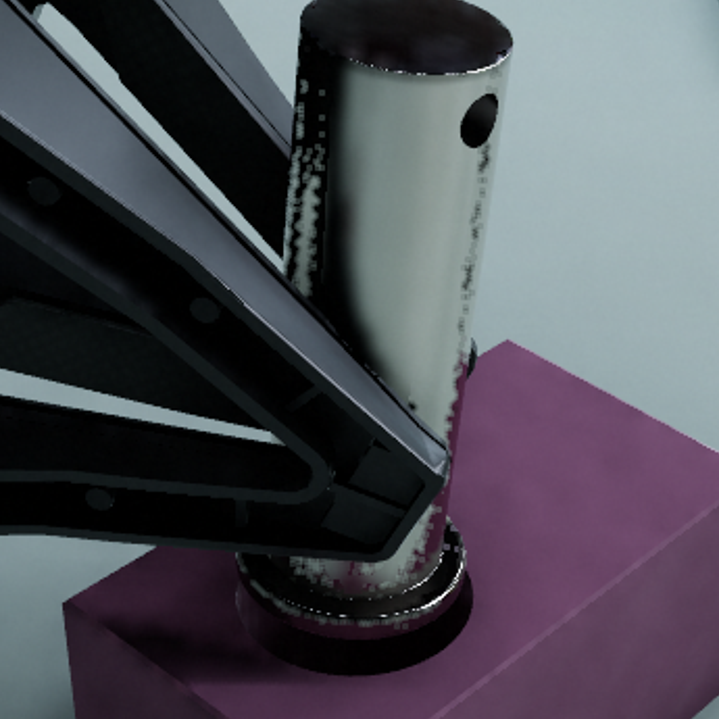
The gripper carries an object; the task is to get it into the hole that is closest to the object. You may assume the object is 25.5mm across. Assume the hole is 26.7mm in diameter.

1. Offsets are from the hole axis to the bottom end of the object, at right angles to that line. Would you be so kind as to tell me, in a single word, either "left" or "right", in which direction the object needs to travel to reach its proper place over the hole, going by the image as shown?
right

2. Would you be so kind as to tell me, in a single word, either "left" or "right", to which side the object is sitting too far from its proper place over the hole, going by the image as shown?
left

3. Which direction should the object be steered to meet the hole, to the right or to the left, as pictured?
It should be steered to the right.

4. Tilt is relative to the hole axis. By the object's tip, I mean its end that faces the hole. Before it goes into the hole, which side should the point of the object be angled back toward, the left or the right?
It should be angled back toward the right.

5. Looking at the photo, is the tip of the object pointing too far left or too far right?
It's pointing too far left.

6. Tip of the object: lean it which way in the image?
Right

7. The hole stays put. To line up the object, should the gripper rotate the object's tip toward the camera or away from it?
Rotate the tip 2° away from the camera.

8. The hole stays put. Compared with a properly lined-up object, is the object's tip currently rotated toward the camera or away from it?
The tip is rotated 2° toward the camera.
